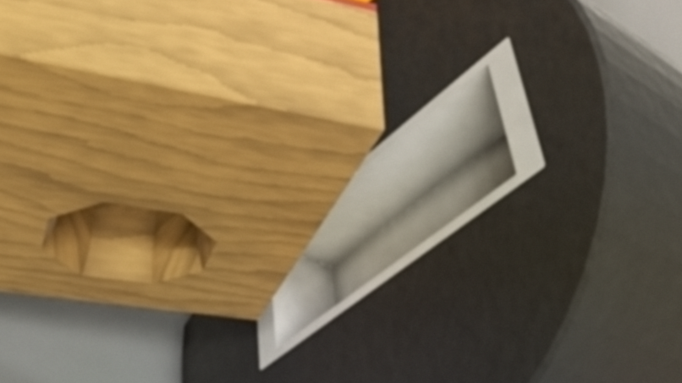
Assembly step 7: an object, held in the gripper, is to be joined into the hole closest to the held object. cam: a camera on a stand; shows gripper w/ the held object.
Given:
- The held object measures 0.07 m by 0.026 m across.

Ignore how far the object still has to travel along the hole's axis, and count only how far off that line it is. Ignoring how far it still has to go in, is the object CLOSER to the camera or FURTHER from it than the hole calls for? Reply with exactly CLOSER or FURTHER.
CLOSER
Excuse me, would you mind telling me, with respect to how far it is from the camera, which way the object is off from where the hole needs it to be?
Too near the camera
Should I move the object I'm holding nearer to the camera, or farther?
I should move it farther.
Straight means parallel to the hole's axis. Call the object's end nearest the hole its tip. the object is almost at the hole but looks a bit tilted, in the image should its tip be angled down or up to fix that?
its tip should be angled down.
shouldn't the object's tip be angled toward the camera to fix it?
no
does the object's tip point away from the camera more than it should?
no
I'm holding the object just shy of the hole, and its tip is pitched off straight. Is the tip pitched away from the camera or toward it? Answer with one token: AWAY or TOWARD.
TOWARD
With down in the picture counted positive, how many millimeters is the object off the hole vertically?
-1.6 mm
